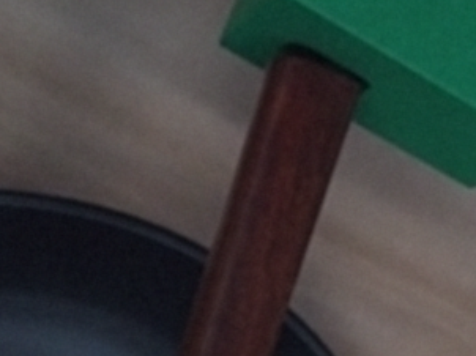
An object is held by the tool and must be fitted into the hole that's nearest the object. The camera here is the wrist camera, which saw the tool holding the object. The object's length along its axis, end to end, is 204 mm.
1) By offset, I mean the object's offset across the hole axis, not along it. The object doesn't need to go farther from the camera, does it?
Yes, it does.

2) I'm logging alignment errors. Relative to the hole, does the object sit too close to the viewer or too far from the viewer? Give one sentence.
It sits too close to the viewer.
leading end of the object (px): (314, 70)
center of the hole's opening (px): (320, 71)
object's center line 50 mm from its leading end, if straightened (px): (214, 320)
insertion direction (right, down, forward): [0.36, -0.92, 0.17]
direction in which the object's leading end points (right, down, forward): [0.30, -0.95, 0.09]
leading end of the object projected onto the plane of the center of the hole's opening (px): (317, 64)

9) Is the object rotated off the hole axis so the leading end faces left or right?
left

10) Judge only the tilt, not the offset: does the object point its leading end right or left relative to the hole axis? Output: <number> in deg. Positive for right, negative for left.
-4.0

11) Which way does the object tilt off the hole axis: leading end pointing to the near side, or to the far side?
near side
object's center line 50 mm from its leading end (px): (231, 330)
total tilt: 5.9 degrees
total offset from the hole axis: 2.0 mm
